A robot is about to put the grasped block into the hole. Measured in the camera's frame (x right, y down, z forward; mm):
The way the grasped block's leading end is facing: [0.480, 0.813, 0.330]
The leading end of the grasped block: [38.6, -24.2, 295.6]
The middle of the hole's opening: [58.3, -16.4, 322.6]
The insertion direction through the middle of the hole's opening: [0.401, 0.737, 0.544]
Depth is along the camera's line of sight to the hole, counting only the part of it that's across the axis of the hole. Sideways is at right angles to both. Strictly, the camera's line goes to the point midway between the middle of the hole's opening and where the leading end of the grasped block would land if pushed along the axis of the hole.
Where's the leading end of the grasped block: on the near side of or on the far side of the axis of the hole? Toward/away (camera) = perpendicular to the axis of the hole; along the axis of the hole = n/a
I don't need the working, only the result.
near side
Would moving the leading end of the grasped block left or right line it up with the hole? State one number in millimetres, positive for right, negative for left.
+10.5
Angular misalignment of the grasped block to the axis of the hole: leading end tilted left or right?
right
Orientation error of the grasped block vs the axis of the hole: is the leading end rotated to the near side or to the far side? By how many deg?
13.1° to the near side
